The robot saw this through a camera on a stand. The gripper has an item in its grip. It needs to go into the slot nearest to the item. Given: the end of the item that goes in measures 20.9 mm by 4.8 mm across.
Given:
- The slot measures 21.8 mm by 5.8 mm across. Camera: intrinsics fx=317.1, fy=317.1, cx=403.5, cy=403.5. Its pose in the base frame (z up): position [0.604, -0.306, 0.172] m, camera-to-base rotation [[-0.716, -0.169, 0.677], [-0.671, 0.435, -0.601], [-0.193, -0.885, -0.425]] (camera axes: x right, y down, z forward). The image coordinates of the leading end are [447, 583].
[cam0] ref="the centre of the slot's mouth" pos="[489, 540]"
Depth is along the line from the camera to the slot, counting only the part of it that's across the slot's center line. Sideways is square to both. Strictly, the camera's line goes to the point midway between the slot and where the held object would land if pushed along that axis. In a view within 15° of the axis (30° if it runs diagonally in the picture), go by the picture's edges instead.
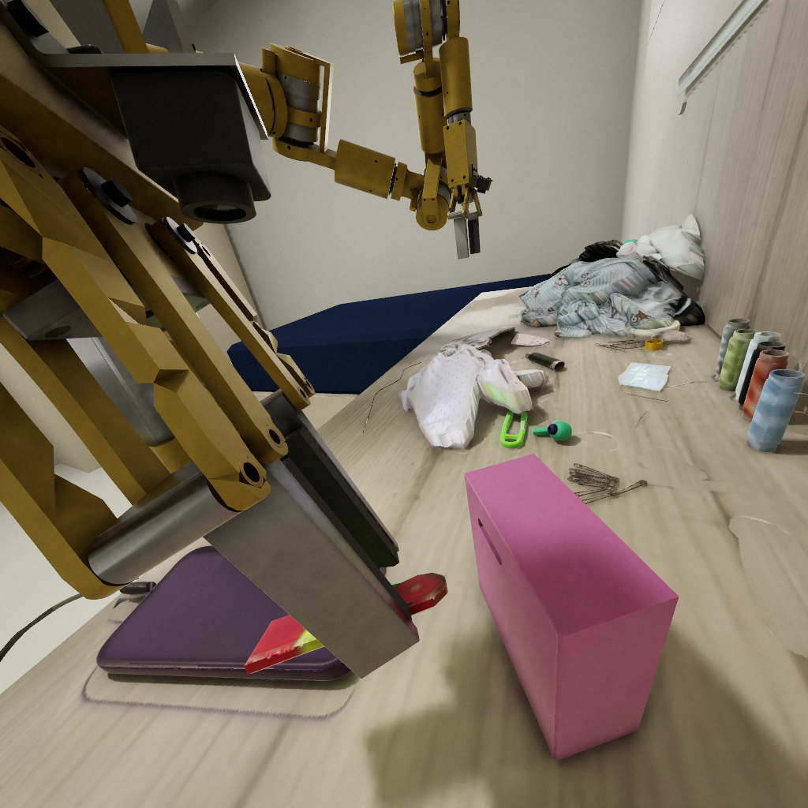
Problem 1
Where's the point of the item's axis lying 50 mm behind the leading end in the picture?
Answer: [317, 626]
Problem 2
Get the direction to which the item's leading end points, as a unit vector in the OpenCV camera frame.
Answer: [0.96, -0.26, 0.10]
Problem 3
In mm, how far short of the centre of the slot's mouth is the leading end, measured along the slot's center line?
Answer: 20.5 mm
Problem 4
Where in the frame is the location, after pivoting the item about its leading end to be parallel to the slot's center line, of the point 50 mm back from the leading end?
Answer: [317, 624]
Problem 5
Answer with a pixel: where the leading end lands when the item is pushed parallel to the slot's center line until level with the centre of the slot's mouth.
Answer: [497, 567]
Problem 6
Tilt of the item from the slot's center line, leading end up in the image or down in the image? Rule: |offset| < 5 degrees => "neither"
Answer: neither
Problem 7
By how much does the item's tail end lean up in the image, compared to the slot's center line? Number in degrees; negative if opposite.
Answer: -1
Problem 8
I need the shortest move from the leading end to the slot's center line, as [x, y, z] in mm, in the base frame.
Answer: [5.5, -4.0, 7.0]
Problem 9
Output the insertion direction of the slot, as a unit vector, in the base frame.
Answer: [-0.59, -0.81, 0.00]
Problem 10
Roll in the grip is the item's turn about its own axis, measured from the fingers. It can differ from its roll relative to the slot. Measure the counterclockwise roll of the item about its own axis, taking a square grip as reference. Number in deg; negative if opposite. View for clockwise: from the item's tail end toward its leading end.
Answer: 20
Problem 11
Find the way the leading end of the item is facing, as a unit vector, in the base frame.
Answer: [-0.58, -0.82, 0.01]
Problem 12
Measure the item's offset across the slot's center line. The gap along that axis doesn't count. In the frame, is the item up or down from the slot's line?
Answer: It's down from the line in the frame.
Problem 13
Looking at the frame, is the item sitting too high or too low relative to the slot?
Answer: Too low
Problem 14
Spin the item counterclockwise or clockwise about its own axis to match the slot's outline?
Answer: Clockwise
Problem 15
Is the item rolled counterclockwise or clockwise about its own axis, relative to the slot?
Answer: Counterclockwise
